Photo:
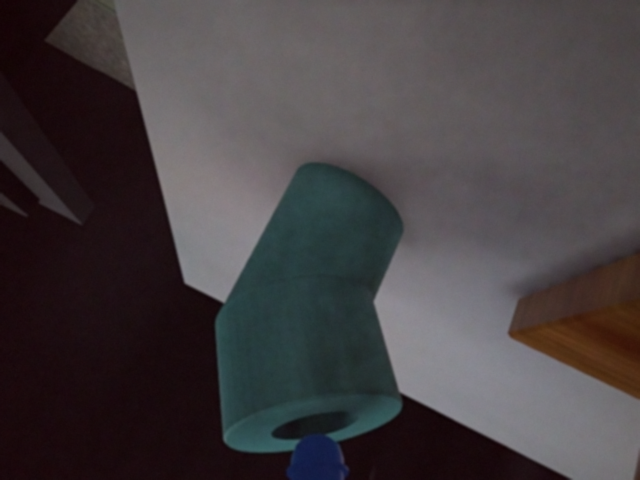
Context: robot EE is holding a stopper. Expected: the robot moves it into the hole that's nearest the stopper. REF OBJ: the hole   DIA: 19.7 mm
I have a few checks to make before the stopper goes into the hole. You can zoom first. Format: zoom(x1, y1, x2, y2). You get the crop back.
zoom(250, 330, 400, 480)
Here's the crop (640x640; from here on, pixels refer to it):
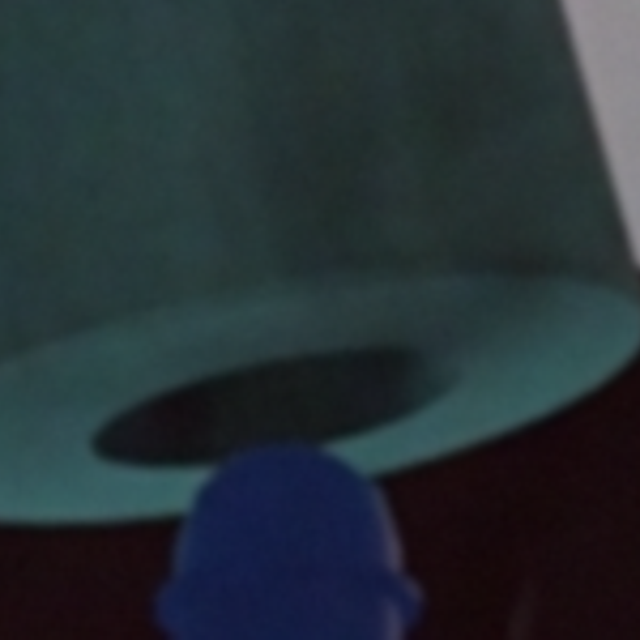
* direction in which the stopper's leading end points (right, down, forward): [-0.02, -0.71, 0.70]
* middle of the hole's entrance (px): x=279, y=411
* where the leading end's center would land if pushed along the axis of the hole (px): x=275, y=411
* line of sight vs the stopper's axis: 68°
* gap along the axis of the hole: 0.30 cm
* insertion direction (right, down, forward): [-0.19, -0.81, 0.56]
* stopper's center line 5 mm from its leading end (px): x=287, y=573
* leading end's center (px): x=285, y=472
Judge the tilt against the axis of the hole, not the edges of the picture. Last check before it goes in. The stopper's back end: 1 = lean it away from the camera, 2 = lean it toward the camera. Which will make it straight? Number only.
1
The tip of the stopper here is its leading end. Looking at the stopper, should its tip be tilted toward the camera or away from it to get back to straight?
toward
